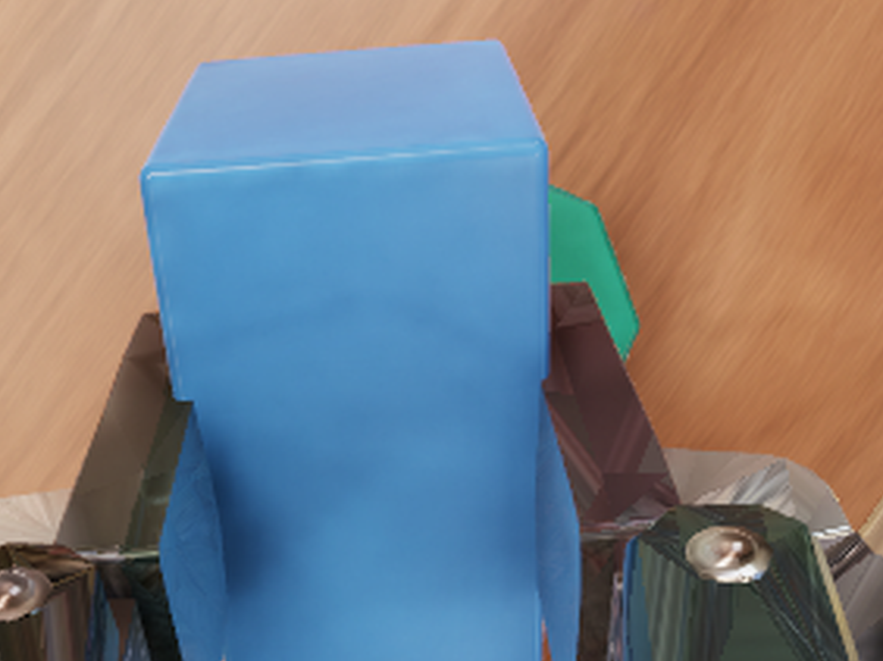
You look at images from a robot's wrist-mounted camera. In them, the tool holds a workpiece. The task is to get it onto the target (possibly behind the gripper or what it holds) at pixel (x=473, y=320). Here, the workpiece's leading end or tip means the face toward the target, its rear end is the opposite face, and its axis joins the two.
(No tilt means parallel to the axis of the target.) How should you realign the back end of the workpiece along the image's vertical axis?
Tilt it up
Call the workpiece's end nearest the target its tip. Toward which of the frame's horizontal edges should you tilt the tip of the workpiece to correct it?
Toward the bottom edge
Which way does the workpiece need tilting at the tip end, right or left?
Right
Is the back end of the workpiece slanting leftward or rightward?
It slants rightward.
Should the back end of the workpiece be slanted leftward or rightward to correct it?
It should be slanted leftward.
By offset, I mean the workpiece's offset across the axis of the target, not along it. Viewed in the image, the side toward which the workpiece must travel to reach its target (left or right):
Right
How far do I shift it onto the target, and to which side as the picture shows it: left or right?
10 mm to the right
